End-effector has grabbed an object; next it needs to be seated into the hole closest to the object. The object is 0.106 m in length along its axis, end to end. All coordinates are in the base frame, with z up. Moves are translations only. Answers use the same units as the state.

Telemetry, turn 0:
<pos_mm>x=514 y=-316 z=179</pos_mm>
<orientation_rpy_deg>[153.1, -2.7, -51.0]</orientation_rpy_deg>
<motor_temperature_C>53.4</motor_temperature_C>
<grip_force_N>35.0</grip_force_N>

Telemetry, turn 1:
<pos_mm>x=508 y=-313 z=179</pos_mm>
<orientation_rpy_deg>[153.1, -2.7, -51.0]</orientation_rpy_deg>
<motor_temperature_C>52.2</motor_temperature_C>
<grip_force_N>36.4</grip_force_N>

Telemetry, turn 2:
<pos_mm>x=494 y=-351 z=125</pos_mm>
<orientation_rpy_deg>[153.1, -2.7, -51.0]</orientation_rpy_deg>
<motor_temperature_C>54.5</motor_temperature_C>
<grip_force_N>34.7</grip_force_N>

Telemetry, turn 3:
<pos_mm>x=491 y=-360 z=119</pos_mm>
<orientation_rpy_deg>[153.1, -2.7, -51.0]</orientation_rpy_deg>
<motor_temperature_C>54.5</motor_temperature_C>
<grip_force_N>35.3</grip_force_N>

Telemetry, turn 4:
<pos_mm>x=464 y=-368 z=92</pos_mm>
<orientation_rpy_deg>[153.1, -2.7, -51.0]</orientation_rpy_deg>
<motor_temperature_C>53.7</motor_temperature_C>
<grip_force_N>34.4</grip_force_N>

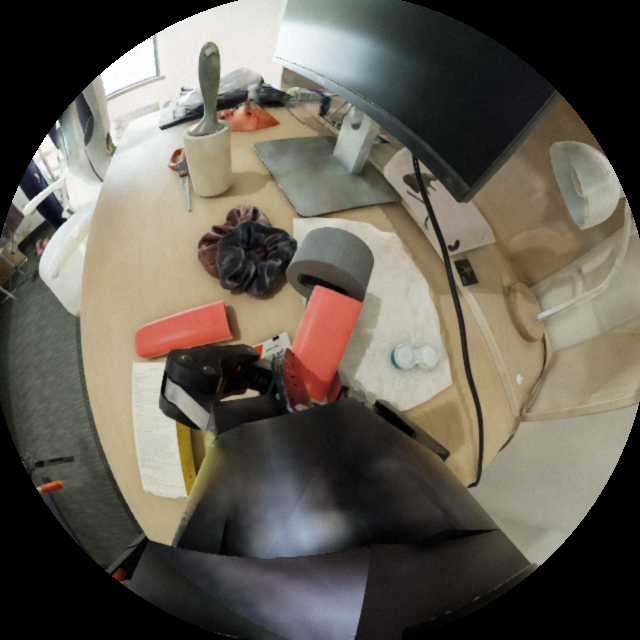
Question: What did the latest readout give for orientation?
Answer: [153.1, -2.7, -51.0]

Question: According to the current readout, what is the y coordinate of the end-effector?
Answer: -368
